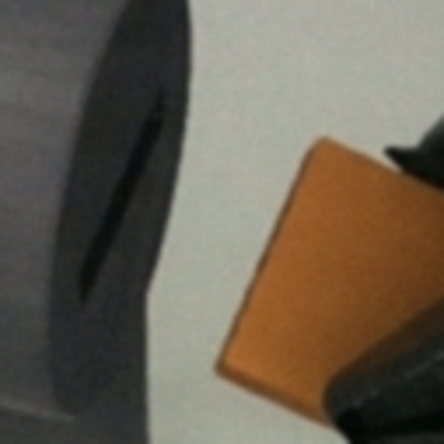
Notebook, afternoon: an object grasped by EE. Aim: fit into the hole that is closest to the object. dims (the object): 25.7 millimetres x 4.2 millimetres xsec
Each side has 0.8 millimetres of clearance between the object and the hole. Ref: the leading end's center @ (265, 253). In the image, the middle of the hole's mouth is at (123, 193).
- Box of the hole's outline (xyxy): [77, 78, 165, 313]
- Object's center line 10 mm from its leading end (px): (361, 297)
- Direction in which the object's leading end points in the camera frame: [-0.90, -0.43, 0.07]
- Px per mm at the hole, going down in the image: 10.1
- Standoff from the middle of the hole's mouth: 15 mm
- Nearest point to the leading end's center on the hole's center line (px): (276, 224)
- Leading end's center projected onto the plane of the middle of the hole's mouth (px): (112, 222)
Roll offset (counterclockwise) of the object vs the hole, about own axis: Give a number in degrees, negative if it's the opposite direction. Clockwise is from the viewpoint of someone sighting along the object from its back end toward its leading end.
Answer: 17
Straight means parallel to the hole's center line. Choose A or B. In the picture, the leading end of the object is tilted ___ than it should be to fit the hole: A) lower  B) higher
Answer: B
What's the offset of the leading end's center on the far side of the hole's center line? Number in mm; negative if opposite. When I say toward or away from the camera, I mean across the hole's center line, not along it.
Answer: -2
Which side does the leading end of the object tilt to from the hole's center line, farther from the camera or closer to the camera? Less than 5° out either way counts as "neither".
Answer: Closer
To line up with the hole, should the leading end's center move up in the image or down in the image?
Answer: Up
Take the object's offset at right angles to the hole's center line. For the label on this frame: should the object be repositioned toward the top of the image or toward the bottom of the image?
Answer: Top
